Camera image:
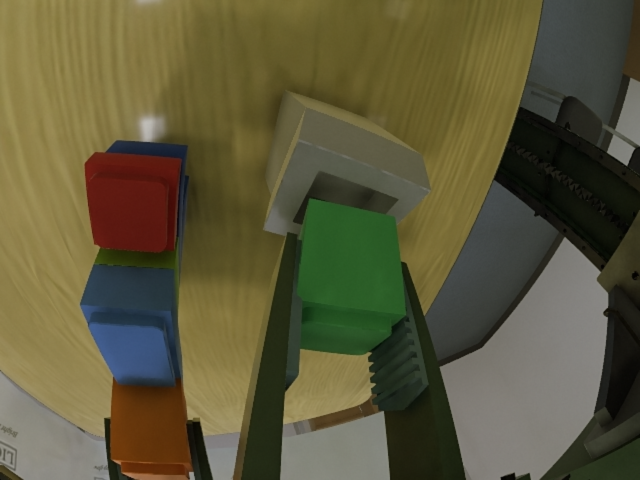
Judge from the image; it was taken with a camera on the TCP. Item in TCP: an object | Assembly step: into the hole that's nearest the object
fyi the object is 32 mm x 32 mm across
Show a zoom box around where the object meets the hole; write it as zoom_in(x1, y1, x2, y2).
zoom_in(190, 70, 480, 360)
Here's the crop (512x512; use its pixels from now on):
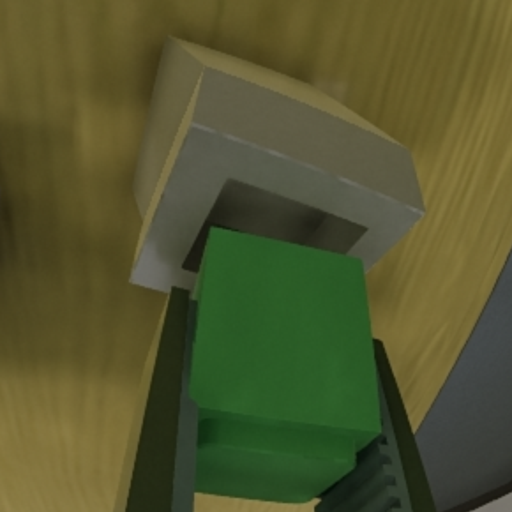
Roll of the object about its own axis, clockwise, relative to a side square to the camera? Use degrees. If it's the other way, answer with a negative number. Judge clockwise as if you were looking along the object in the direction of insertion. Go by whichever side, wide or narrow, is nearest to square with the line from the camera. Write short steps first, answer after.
Across its leading end, its midline runs from (197, 277) to (334, 304)
Square to the camera, that would run from (196, 288) to (339, 293)
So it's rolled about 15° clockwise
So: 15
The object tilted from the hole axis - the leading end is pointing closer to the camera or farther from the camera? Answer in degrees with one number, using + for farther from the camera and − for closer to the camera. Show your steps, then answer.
Leading end at (267, 291)
30 mm back along its center line: (263, 413)
If it were straight, that would be at (261, 418)
The difference has a component of 4.4 px closer to the camera
At about 1.87 px/mm, that's 4.4 / 1.87 = 2.4 mm
Its rear end leans asin(2.4 / 30) = 5° that way, so its leading end points farther from the camera
So: 5
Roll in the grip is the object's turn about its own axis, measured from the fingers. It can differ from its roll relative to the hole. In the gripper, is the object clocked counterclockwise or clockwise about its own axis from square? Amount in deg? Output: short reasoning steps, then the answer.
Across its leading end, its midline runs from (197, 277) to (334, 304)
Square in the fingers, that would run from (199, 272) to (331, 308)
So it's rolled about 6° counterclockwise
So: 6 deg counterclockwise
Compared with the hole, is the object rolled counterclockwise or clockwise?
Counterclockwise
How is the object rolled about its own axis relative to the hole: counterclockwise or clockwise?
Counterclockwise
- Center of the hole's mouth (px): (269, 249)
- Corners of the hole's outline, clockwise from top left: (227, 177), (369, 228), (299, 303), (180, 268)
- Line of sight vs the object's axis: 50 deg
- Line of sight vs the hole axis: 50 deg
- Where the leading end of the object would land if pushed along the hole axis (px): (269, 249)
